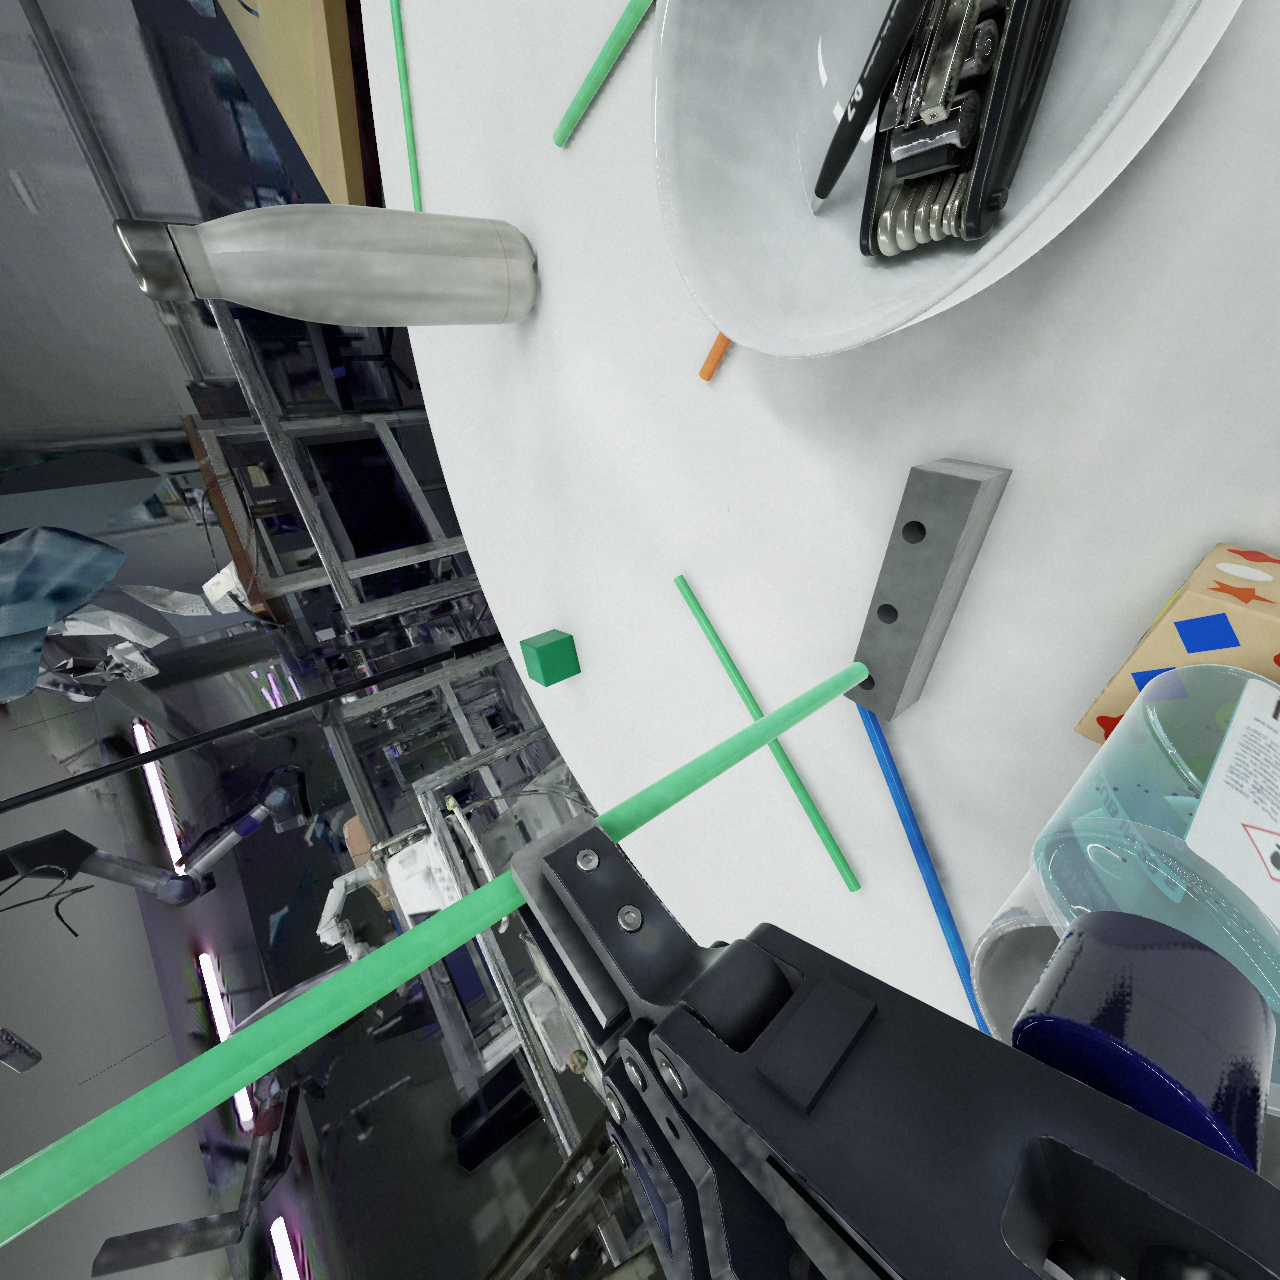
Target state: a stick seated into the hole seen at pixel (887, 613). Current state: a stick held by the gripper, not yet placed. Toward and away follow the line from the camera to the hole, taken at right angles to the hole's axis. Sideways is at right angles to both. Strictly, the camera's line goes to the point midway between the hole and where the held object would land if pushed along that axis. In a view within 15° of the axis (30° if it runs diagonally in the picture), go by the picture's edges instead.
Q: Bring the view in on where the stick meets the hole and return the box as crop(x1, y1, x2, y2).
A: crop(810, 570, 970, 730)
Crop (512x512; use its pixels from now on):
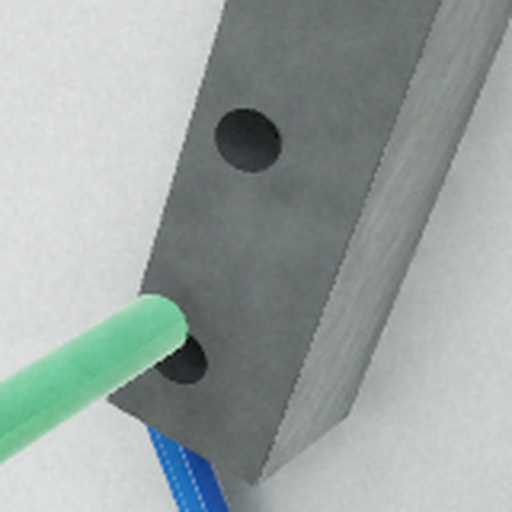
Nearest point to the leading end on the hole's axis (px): (108, 218)
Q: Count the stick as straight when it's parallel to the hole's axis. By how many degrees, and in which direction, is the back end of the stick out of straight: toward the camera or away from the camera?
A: 5°, toward the camera
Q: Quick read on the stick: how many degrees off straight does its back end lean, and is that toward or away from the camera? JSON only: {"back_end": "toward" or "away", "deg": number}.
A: {"back_end": "toward", "deg": 5}
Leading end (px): (156, 324)
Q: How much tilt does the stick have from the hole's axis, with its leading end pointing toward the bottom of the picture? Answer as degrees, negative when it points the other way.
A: 1
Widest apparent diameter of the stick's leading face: 66 px
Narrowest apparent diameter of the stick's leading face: 53 px
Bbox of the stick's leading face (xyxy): [126, 294, 187, 353]
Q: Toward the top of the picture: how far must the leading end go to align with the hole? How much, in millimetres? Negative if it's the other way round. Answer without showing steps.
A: 14.5
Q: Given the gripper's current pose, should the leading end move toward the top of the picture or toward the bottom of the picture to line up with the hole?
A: Up
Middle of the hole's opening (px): (247, 140)
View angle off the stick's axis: 34°
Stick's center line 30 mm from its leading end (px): (29, 403)
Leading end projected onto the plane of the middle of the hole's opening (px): (292, 237)
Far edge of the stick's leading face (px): (132, 337)
